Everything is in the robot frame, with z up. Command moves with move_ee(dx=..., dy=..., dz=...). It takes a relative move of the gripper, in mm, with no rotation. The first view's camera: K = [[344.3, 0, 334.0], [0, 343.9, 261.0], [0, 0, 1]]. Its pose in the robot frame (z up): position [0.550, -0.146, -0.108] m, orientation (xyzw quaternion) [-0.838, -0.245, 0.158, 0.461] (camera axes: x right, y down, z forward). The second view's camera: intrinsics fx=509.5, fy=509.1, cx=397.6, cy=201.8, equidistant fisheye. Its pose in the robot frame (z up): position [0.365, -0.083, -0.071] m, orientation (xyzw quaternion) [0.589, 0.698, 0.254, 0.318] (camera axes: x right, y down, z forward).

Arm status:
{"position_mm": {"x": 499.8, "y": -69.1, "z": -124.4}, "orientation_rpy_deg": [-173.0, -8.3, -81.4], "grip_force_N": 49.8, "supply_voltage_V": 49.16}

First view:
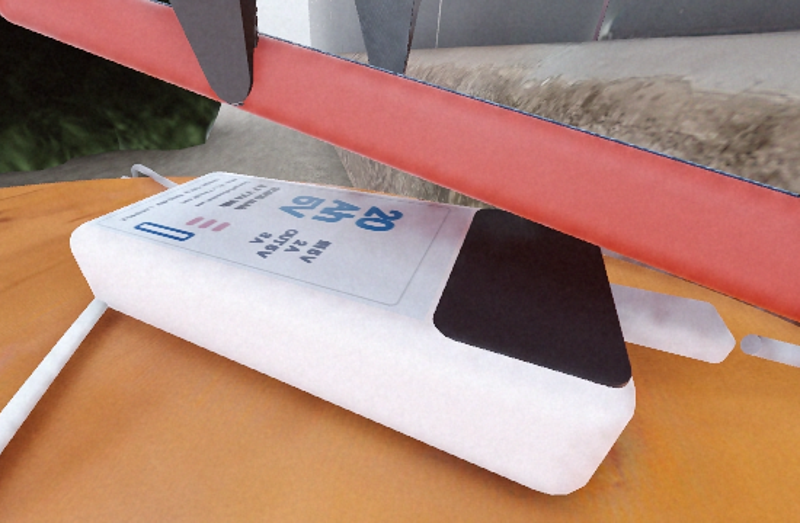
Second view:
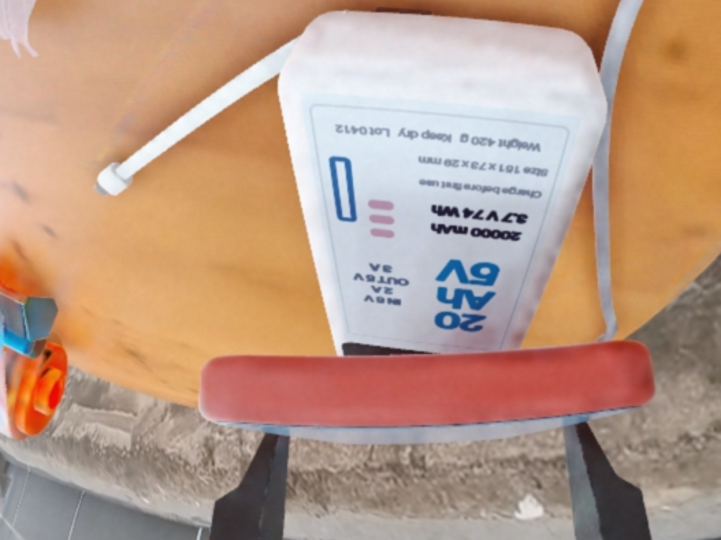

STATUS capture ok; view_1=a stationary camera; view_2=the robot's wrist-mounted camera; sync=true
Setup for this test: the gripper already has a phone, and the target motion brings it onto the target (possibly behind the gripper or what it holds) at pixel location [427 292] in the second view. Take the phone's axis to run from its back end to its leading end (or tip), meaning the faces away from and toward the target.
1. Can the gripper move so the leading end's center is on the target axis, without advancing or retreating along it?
move_ee(dx=-21.3, dy=-5.9, dz=0.0)
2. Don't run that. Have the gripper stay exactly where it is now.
move_ee(dx=0.0, dy=0.0, dz=0.0)
